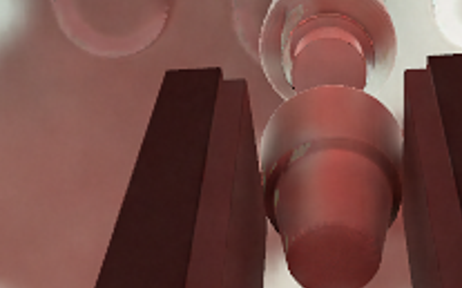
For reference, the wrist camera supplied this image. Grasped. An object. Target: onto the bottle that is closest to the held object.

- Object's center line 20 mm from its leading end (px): [333, 238]
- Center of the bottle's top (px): [329, 74]
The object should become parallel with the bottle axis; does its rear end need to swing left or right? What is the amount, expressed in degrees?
Right, 0.2°
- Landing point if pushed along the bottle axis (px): [330, 76]
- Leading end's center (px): [332, 148]
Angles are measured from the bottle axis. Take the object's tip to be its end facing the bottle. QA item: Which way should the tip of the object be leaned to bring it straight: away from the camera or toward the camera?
The tip should be leaned 7.8° away from the camera.
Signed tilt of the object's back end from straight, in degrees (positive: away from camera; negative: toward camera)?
+7.8°
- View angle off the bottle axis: 16.3°
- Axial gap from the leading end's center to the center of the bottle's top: 35 mm
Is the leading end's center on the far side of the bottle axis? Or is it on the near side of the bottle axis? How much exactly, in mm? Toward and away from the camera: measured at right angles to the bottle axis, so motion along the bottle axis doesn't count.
0 mm
